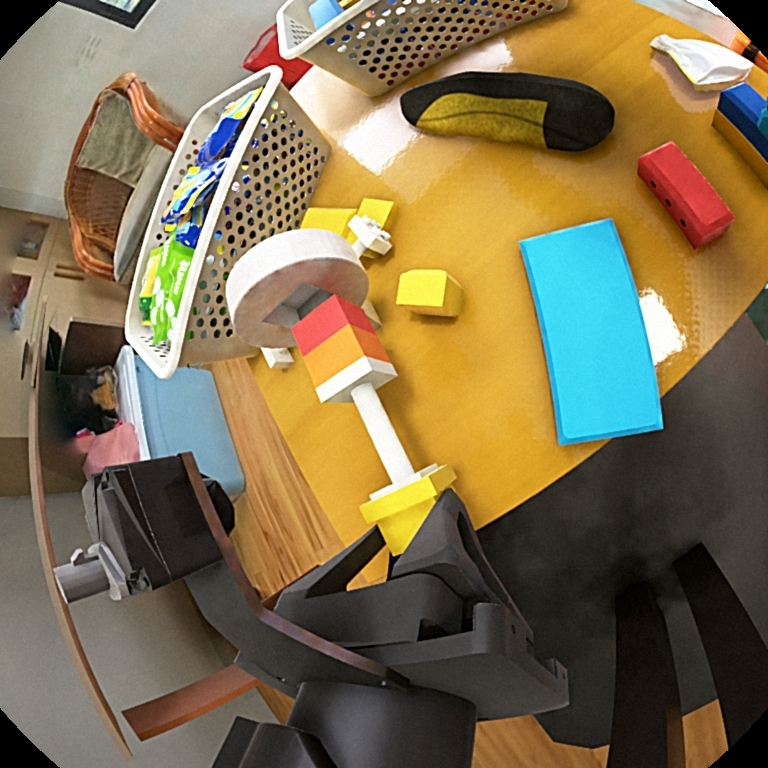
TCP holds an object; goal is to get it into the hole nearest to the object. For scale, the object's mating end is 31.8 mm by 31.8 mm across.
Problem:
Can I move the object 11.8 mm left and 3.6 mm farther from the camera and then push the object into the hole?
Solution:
Not yet. Turn the object 5° counterclockwise, as seen from its tail end. Then make that move, and slide it straight in.
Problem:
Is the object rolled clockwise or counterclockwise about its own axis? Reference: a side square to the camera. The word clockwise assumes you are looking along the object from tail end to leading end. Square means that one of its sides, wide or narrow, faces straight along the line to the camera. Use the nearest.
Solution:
counterclockwise
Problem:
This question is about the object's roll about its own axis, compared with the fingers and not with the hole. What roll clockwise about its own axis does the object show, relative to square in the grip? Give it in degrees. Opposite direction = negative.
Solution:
3
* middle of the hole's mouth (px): (303, 309)
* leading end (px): (328, 318)
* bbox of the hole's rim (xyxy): [261, 281, 344, 331]
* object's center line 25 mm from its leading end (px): (345, 354)
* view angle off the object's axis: 61°
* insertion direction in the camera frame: [-0.40, -0.87, 0.29]
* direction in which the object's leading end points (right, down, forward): [-0.43, -0.87, 0.26]
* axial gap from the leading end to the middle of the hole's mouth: 14.8 mm
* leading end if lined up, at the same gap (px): (310, 329)
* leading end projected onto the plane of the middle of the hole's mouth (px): (320, 298)
